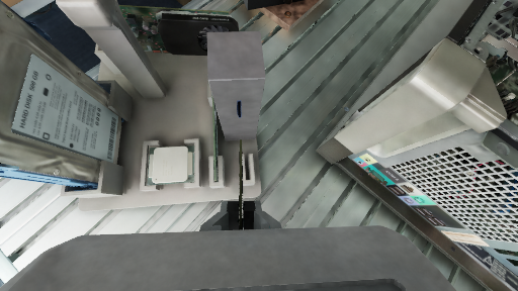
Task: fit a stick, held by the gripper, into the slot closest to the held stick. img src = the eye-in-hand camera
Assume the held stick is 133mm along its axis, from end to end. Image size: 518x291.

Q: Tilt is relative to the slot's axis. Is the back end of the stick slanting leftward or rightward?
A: It slants leftward.
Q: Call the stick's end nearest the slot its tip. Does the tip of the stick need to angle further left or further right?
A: Further left
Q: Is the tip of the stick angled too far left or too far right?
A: Too far right
